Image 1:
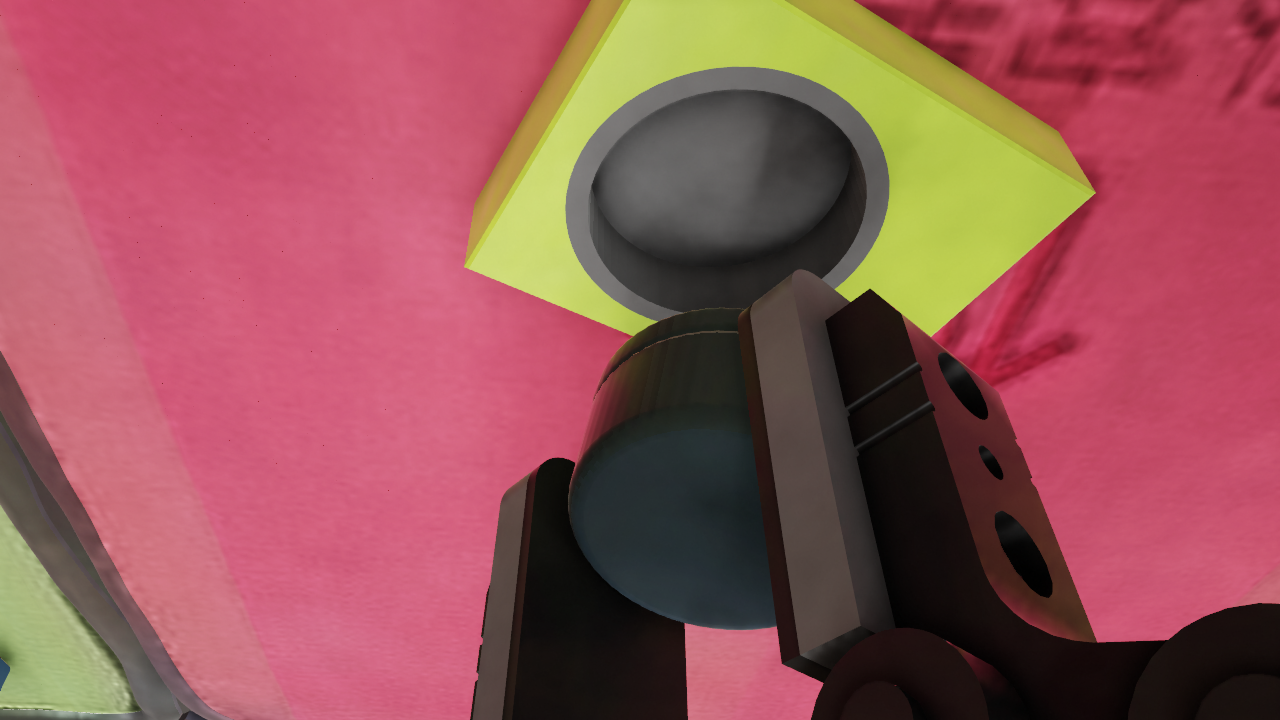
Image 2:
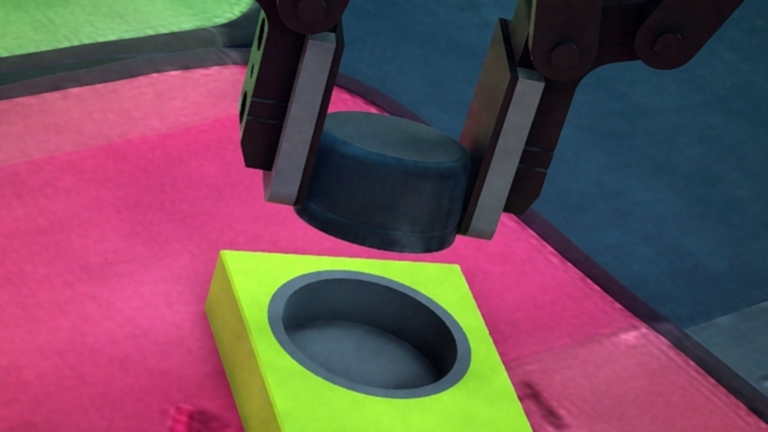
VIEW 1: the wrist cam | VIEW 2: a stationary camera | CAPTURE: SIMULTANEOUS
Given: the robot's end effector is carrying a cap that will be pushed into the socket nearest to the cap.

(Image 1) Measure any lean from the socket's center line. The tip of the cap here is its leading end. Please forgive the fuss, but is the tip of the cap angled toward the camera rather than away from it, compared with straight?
No
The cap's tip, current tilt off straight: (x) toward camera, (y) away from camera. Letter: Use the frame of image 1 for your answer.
y
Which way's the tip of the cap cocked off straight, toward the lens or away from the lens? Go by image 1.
Away
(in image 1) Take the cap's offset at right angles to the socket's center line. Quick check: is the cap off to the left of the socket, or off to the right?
It's off to the left.
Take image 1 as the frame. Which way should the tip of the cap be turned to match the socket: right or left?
Left
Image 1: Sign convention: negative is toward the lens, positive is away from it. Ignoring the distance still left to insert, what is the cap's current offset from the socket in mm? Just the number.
8
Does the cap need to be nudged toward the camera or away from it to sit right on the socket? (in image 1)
Toward it
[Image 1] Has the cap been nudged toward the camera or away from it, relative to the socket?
Away from it
